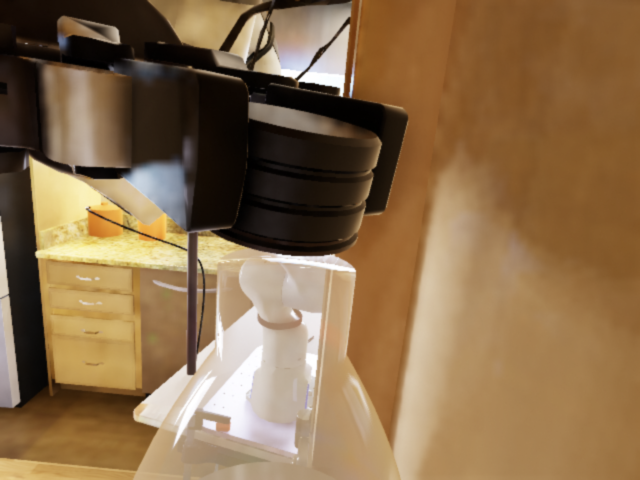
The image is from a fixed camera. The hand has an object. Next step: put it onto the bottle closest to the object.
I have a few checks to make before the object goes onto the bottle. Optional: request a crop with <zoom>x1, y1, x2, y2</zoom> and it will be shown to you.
<zoom>130, 60, 400, 330</zoom>
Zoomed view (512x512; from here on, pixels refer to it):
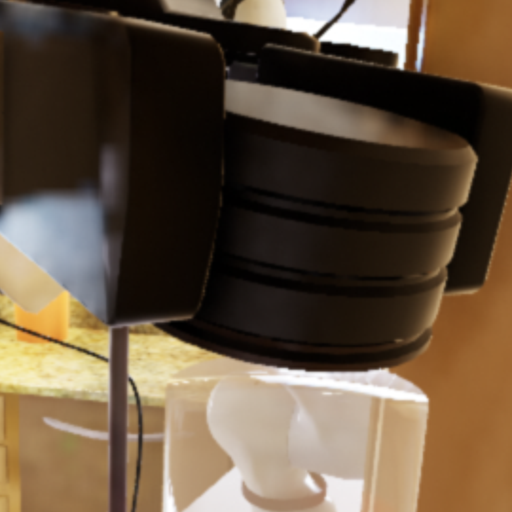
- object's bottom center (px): (282, 305)
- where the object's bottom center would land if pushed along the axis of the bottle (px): (277, 377)
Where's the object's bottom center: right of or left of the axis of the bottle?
left
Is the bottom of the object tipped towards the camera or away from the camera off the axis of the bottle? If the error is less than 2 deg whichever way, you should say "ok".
away
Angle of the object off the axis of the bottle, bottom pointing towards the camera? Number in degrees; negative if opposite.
-9
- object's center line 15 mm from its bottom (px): (309, 153)
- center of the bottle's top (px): (299, 390)
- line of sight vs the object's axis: 69 deg
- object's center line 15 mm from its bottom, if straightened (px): (293, 148)
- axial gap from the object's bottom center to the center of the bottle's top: 7.4 mm
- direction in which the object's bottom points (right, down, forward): [-0.20, 0.90, 0.38]
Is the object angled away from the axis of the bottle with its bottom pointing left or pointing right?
left
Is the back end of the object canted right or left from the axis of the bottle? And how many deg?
right, 6 deg
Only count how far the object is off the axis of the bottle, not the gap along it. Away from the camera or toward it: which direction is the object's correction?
Toward the camera.
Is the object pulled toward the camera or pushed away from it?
pushed
